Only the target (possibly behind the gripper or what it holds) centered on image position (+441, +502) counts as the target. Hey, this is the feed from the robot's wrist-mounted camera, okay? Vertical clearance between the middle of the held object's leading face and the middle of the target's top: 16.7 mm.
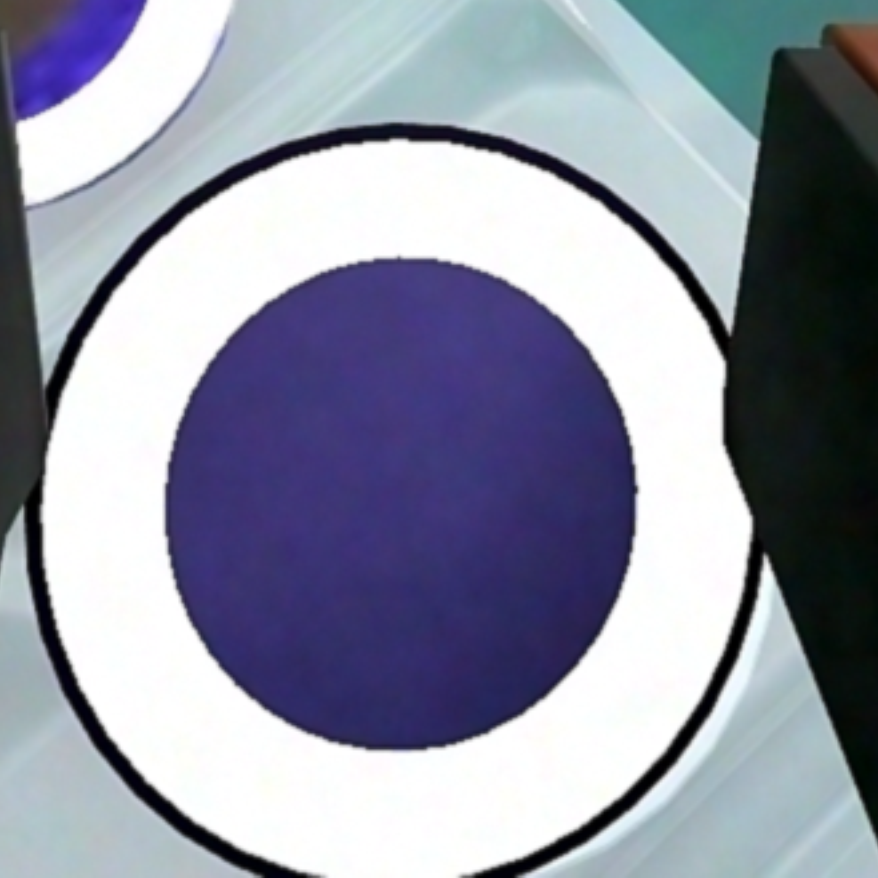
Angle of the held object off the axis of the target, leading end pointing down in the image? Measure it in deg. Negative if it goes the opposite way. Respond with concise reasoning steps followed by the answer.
Leading end at (402, 487)
10 mm back along its center line: (409, 527)
If it were straight, that would be at (374, 477)
The difference has a component of 49.8 px down in the image
At about 20.5 px/mm, that's 49.8 / 20.5 = 2.4 mm
Its tail end leans asin(2.4 / 10) = 14° that way, so its leading end points up in the image
Answer: -14

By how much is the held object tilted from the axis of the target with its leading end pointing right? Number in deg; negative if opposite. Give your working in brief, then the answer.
Leading end at (402, 487)
10 mm back along its center line: (409, 527)
If it were straight, that would be at (374, 477)
The difference has a component of 34.3 px right
At about 18.98 px/mm, that's 34.3 / 18.98 = 1.8 mm
Its tail end leans asin(1.8 / 10) = 10° that way, so its leading end points left
Answer: -10

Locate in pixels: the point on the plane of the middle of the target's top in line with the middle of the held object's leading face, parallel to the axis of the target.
(436, 499)

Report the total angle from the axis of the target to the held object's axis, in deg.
18
